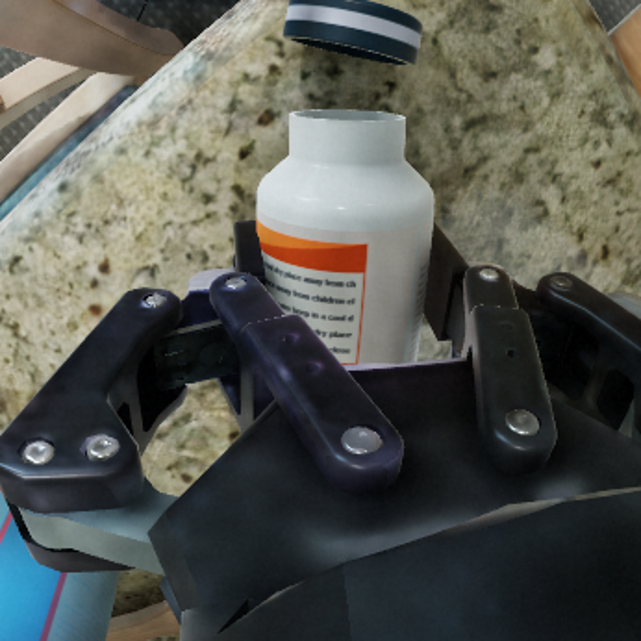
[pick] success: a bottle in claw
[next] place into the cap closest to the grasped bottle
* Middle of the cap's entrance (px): (349, 51)
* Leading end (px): (347, 114)
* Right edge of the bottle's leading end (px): (405, 117)
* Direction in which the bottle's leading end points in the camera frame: [-0.03, -0.95, -0.32]
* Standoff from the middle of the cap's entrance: 18 mm
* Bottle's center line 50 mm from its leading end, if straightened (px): (307, 284)
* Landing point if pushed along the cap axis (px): (360, 50)
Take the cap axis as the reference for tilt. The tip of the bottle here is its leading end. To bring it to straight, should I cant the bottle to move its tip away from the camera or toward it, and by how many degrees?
Tip away from the camera, 3°
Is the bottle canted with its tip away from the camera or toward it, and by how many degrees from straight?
Tip toward the camera, 3°
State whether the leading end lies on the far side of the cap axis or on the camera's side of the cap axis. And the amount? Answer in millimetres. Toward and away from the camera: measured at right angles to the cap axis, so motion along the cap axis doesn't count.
Unclear from this view: probably between 27 mm to the camera's side and 3 mm to the far side. I'd look again from closer, or from another side.
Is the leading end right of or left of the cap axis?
Right
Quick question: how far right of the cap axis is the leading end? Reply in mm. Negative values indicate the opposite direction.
+3
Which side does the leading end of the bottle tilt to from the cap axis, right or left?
Left
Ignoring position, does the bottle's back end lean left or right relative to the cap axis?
Right
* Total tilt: 12 deg
